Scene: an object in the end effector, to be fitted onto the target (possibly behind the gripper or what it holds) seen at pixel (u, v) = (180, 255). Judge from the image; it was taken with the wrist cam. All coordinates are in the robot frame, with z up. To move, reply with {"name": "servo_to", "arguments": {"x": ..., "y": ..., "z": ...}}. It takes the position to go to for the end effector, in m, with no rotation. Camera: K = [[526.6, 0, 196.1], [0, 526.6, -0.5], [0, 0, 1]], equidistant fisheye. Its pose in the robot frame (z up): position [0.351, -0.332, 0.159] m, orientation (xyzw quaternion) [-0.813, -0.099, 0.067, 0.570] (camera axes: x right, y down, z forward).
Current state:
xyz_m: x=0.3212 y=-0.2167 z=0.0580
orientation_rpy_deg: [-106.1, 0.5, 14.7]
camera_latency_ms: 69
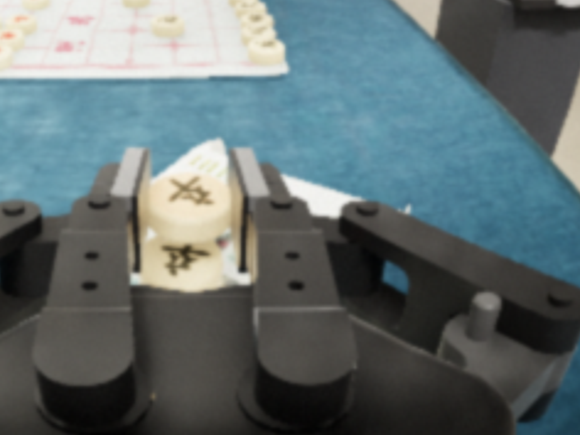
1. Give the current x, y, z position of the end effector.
x=0.3212 y=-0.2167 z=0.0580
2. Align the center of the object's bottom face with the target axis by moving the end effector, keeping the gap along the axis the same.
{"name": "servo_to", "arguments": {"x": 0.3201, "y": -0.2234, "z": 0.0580}}
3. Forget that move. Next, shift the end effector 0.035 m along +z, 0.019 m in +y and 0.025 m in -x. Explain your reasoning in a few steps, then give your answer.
Now at x=0.3212 y=-0.2167 z=0.0580
Move by x=-0.0250 y=0.0190 z=0.0350
x: 0.3212 - 0.0250 = 0.2962
y: -0.2167 + 0.0190 = -0.1977
z: 0.0580 + 0.0350 = 0.0930
=> {"name": "servo_to", "arguments": {"x": 0.2962, "y": -0.1977, "z": 0.0930}}
